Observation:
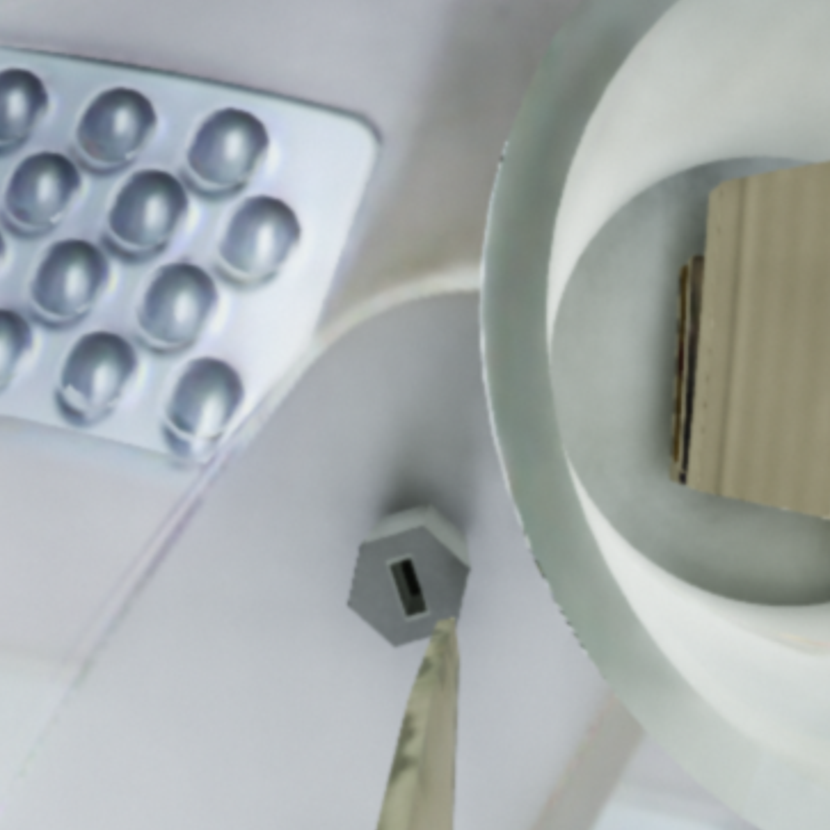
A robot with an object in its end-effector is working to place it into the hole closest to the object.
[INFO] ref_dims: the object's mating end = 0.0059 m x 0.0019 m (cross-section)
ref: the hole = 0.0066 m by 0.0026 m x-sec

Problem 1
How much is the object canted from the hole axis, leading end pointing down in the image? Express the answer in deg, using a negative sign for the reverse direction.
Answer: -7.4

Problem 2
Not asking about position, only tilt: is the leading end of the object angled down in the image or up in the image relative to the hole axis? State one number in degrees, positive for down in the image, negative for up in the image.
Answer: -7.4

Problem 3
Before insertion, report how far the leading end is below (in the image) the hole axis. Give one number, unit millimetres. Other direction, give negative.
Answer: 3

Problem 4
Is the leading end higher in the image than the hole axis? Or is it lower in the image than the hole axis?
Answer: Lower

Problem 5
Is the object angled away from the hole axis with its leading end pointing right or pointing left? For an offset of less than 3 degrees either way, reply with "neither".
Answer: neither

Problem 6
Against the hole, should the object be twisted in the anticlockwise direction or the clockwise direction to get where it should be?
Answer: anticlockwise

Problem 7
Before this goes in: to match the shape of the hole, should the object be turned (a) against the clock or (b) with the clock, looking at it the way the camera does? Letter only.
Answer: a

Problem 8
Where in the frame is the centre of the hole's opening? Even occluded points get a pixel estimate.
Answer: (408, 587)

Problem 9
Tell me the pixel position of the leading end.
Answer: (446, 624)

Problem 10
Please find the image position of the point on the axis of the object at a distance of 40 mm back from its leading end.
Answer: (432, 772)

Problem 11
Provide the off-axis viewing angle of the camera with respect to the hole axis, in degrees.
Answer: 8.5 degrees

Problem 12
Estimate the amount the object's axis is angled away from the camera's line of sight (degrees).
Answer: 17.5 degrees

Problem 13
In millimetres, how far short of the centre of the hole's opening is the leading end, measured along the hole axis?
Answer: Hard to tell when looking along the axis: about 0 to 11 mm. A look from the side would settle it.

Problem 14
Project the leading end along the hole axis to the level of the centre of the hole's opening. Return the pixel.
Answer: (447, 612)

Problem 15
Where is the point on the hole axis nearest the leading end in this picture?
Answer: (405, 597)
